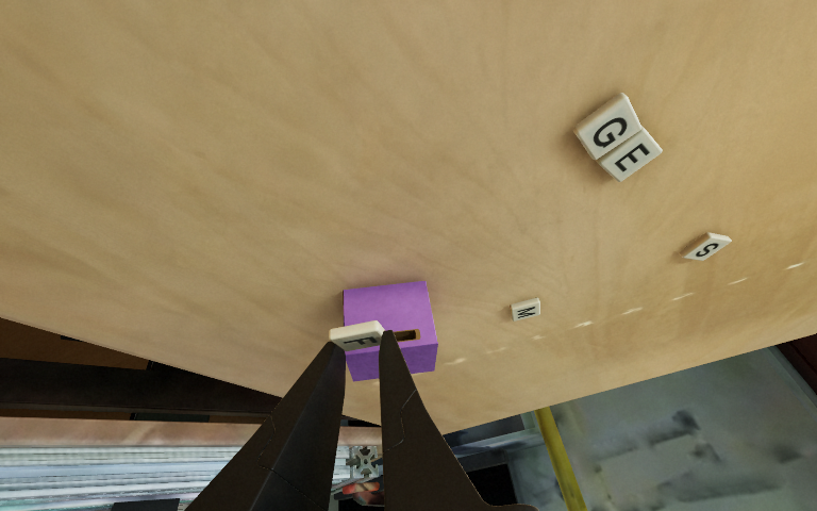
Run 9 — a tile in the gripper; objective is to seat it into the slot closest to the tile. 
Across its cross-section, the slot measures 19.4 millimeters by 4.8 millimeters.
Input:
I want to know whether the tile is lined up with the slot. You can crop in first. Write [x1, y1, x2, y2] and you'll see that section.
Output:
[260, 280, 410, 430]
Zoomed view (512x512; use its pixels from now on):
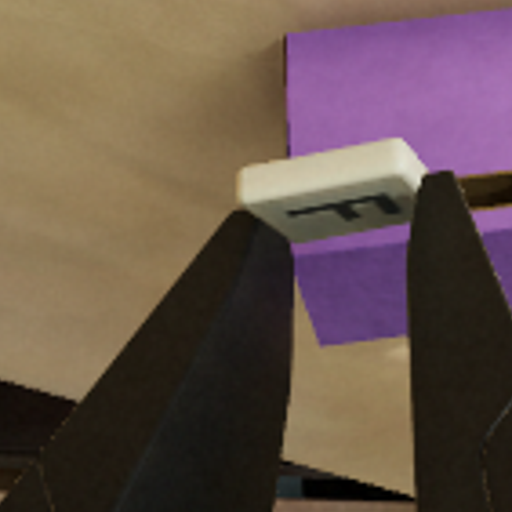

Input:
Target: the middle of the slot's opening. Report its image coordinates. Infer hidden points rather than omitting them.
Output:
(466, 194)

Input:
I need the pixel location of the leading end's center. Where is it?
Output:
(367, 215)

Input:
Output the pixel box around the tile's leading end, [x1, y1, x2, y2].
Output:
[291, 183, 446, 247]

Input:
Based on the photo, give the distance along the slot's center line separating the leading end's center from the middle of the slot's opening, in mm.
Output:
26.9 mm

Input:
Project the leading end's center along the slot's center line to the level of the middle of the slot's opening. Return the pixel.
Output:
(386, 302)

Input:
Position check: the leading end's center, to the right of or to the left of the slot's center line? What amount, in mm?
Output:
left, 13.0 mm

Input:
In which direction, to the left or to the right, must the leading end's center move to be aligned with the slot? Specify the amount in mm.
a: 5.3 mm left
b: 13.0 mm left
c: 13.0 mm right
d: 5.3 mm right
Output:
c

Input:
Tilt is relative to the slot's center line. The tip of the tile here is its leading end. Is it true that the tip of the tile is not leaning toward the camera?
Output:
Yes

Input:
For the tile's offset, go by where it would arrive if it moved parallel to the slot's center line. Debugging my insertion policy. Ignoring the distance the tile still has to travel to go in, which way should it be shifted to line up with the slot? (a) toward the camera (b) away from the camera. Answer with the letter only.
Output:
b

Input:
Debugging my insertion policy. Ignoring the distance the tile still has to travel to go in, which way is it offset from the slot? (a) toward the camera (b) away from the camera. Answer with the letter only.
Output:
a
